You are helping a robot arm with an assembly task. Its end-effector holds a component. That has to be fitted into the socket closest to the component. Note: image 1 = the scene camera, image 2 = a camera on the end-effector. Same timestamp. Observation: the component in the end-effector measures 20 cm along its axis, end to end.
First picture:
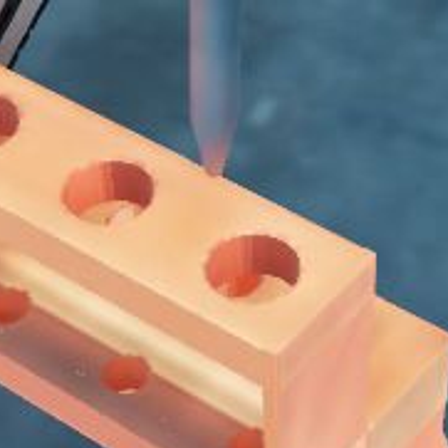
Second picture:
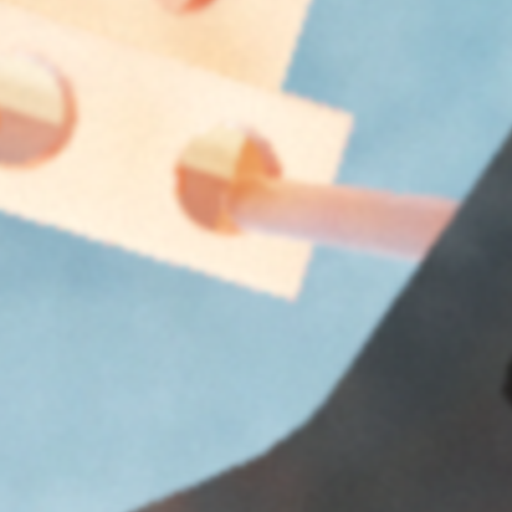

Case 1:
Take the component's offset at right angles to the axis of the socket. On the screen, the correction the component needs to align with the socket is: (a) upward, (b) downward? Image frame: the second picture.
(a) upward
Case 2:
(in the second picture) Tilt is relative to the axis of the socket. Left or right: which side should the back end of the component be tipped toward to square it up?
Left
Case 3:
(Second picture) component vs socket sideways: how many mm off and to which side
4.2 mm, left
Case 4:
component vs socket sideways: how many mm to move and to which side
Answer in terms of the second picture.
4.2 mm, right
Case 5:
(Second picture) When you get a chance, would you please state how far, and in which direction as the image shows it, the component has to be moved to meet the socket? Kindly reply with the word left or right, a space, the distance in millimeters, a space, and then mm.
right 4.2 mm
